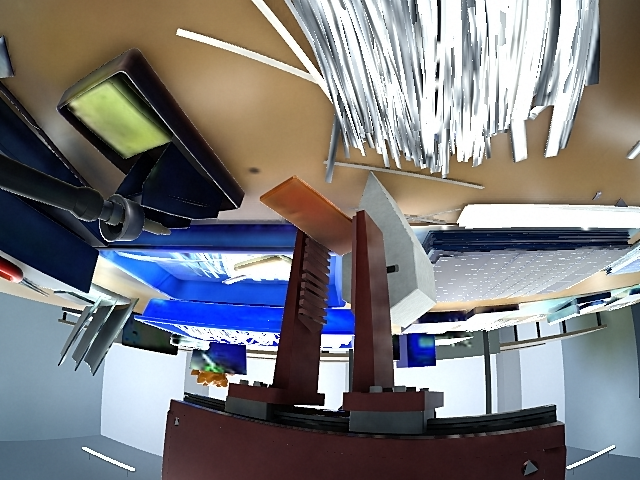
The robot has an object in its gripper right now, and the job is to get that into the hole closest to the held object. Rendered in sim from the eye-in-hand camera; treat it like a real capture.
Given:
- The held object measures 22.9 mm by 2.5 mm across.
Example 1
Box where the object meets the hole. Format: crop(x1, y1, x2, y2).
crop(260, 130, 450, 320)
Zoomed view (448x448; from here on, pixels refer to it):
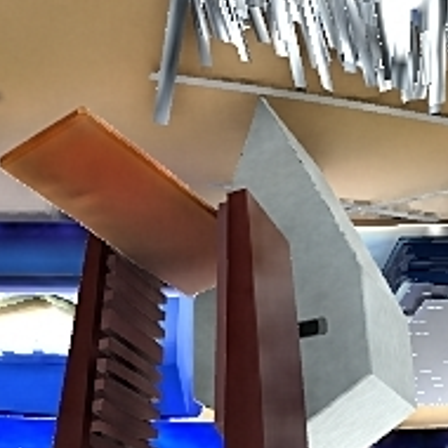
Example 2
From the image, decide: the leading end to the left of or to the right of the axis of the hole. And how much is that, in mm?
right, 4 mm
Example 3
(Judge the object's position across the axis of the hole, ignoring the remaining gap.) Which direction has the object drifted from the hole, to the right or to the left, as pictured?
It has drifted to the right.
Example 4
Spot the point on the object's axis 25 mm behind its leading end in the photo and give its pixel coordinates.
(172, 233)
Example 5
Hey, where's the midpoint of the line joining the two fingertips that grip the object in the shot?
(189, 241)
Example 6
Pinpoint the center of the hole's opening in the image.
(275, 334)
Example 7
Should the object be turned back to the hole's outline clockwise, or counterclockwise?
clockwise
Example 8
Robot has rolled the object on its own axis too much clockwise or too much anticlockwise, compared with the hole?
anticlockwise
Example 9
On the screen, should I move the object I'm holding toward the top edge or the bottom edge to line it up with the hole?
bottom
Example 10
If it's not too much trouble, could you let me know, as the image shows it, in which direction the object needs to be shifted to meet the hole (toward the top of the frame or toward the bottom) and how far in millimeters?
Toward the bottom of the frame, 4 mm
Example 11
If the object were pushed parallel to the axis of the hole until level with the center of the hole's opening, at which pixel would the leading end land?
(287, 318)
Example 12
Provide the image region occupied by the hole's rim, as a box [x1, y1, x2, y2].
[233, 319, 319, 349]
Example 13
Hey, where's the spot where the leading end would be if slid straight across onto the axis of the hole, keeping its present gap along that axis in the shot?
(217, 295)
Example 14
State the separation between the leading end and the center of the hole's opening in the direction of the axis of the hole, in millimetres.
32 mm
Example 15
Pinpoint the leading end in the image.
(231, 275)
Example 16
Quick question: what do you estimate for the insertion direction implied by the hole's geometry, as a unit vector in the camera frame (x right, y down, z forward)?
[0.55, 0.36, 0.75]
